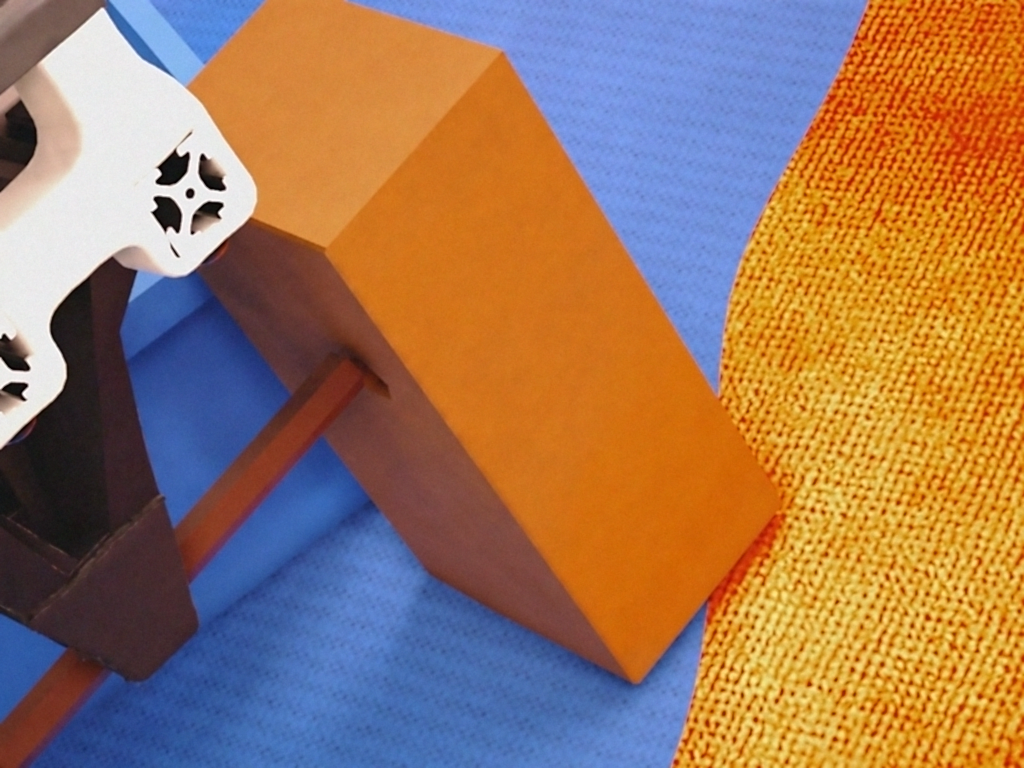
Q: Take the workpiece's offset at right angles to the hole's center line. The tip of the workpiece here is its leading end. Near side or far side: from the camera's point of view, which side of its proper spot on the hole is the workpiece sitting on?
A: Near side

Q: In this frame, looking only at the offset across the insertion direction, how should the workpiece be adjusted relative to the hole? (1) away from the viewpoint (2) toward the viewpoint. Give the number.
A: 1

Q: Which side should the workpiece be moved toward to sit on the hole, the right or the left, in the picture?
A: right

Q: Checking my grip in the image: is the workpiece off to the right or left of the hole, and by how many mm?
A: Left, 3 mm

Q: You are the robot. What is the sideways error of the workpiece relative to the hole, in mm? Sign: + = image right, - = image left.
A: -3 mm
